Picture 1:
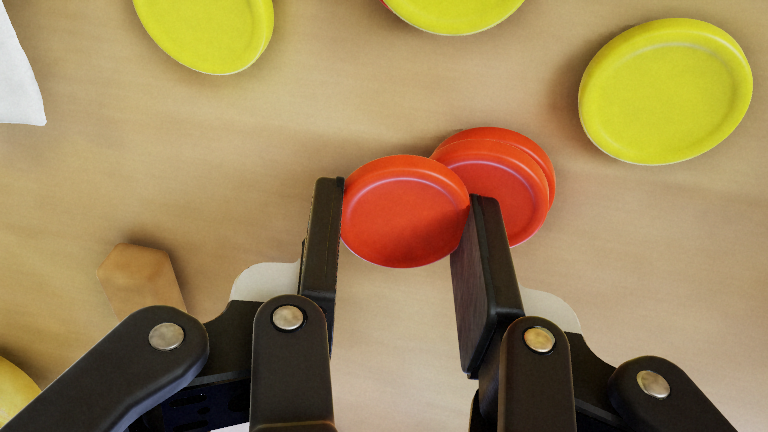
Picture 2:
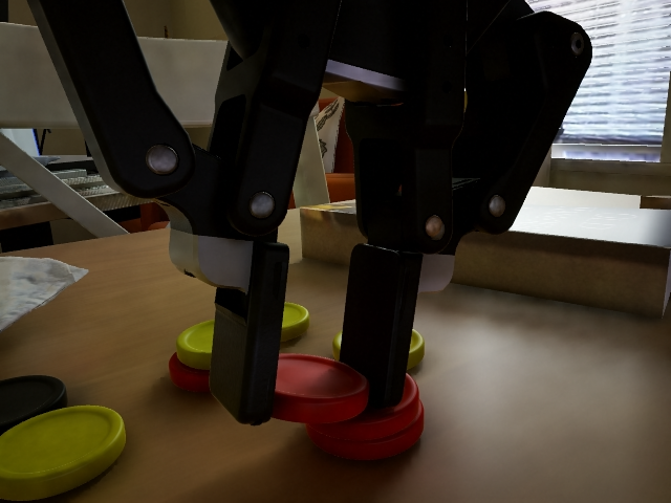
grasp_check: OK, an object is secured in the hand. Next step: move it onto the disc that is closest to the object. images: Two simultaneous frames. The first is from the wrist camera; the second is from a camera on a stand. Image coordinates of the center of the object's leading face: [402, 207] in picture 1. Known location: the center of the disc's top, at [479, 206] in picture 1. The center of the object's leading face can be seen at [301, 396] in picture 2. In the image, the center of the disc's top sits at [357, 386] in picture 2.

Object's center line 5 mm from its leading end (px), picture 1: [402, 221]
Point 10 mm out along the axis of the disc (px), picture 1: [474, 235]
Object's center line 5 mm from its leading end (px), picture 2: [303, 375]
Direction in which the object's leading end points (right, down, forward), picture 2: [-0.12, 0.99, 0.09]
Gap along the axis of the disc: 4.2 mm
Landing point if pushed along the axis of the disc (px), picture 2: [302, 411]
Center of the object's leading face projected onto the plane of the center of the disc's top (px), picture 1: [406, 196]
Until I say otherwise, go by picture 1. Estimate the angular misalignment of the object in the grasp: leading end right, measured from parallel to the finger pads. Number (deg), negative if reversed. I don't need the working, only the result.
0
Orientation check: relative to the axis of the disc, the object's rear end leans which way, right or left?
Right
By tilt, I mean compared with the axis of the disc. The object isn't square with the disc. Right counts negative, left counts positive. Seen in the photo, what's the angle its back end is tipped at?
-12°
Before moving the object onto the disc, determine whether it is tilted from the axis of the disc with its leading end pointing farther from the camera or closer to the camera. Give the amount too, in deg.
3 degrees farther
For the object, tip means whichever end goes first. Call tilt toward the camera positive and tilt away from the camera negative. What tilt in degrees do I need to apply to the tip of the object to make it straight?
+3°
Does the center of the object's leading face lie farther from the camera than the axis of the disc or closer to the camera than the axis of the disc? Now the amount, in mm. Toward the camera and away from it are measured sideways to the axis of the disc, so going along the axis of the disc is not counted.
2.2 mm farther
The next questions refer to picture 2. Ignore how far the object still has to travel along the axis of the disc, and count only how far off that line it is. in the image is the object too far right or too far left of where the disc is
too far left
